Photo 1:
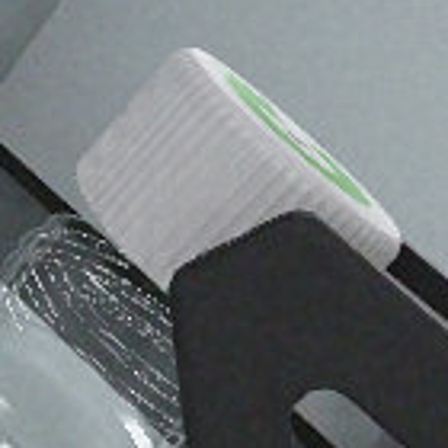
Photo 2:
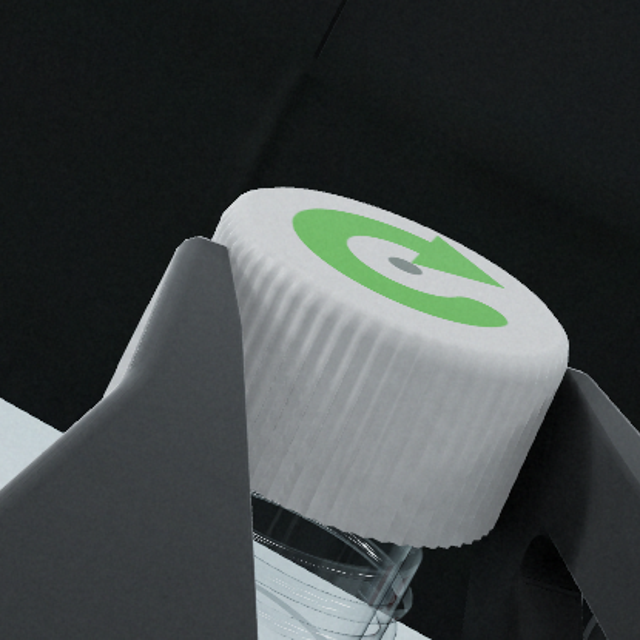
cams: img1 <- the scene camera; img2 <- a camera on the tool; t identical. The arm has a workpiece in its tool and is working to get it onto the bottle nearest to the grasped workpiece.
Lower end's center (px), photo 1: (186, 257)
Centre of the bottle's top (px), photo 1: (150, 290)
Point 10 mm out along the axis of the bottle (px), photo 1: (209, 220)
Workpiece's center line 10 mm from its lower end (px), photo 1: (250, 189)
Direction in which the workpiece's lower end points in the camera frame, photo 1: [-0.62, 0.69, 0.38]
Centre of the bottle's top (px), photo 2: (283, 482)
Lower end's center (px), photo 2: (326, 441)
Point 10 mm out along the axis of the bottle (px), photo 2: (336, 382)
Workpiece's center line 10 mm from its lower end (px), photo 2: (372, 339)
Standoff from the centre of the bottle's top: 5 mm
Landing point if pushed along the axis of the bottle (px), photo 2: (299, 492)
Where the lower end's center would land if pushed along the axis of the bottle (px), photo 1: (157, 292)
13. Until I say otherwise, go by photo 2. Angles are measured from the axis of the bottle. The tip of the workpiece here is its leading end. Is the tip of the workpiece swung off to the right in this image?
Yes.
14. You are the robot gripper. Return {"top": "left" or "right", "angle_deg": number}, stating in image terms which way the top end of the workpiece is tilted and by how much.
{"top": "left", "angle_deg": 3.5}
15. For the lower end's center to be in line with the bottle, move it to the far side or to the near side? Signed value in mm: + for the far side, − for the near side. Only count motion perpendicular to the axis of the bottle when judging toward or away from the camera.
0
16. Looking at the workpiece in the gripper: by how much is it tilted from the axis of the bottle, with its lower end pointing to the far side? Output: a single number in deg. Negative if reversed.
3.4
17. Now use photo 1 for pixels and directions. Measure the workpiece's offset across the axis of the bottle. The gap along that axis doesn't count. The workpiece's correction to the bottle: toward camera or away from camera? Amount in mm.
Toward camera, 2 mm.
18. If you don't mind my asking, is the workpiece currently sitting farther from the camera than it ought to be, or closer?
farther
